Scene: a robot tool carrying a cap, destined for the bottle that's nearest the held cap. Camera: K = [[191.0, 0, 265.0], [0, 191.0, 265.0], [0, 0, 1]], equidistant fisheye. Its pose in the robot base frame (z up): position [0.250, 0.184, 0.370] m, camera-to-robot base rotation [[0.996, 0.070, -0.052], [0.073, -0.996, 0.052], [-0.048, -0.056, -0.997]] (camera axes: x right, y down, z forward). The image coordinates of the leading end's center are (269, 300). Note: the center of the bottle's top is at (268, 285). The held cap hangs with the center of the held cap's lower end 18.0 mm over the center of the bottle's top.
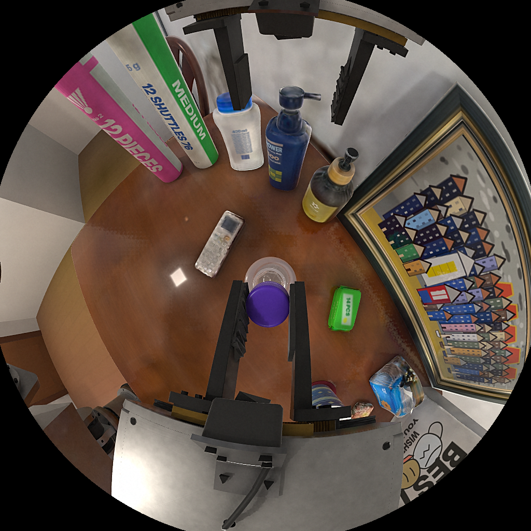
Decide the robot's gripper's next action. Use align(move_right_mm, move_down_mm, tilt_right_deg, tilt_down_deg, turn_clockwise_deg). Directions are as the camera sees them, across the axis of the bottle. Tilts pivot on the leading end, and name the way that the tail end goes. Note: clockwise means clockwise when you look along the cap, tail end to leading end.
align(-1.0, -10.3, 3, -9, 0)
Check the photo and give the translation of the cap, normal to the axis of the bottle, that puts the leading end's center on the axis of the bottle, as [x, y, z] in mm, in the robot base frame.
[-1.7, 10.2, 0.0]
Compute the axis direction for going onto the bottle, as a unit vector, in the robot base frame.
[0.00, 0.00, -1.00]
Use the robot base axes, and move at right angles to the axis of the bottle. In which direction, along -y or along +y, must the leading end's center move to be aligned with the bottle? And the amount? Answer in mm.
10.2 mm +y
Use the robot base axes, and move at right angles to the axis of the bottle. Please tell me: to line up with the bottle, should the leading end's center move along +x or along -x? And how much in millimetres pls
1.7 mm -x
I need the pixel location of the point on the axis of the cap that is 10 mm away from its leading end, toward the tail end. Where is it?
(268, 304)
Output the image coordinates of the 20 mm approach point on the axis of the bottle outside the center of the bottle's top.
(267, 287)
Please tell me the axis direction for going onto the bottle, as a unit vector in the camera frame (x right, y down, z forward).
[0.05, 0.06, 1.00]
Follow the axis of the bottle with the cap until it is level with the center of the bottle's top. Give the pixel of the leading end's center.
(269, 297)
